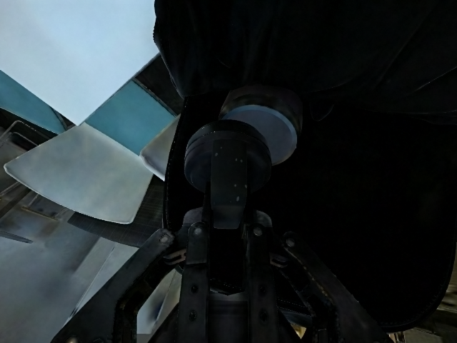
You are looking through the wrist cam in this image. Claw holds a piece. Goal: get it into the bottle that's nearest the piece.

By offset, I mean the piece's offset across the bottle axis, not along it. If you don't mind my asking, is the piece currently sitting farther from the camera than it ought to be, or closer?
farther
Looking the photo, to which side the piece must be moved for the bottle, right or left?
Right
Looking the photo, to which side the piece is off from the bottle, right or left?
Left
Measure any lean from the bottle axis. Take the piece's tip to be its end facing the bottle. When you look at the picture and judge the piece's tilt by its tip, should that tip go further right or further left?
The tip should go further right.
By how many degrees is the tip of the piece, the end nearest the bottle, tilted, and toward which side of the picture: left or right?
14° to the left
